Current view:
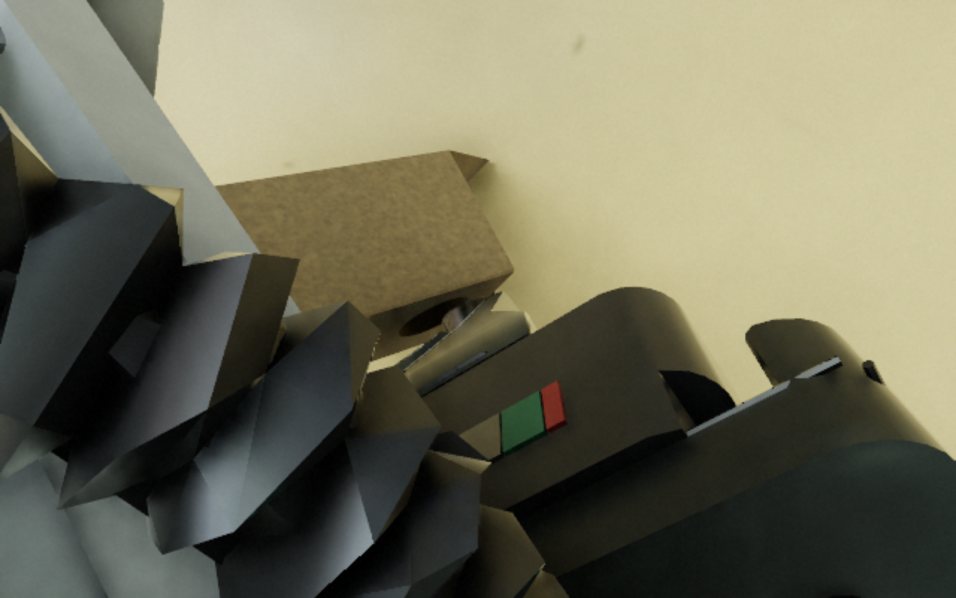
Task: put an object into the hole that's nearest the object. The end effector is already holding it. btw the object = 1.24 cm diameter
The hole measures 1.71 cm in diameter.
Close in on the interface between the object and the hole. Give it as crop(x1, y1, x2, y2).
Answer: crop(360, 230, 570, 440)
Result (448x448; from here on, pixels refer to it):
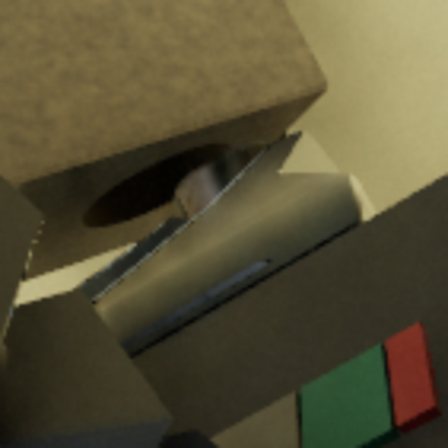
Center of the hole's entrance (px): [158, 186]
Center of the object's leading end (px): [224, 169]
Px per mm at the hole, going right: 9.8
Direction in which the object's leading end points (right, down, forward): [-0.44, -0.85, 0.27]
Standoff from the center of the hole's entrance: 1 mm
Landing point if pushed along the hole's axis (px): [221, 161]
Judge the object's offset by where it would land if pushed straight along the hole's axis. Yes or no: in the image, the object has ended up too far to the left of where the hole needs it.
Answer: No
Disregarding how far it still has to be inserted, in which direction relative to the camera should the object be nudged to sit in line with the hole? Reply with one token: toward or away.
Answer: toward
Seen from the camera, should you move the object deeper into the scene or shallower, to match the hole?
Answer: Shallower
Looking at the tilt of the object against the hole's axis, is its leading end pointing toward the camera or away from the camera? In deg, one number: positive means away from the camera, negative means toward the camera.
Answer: 2
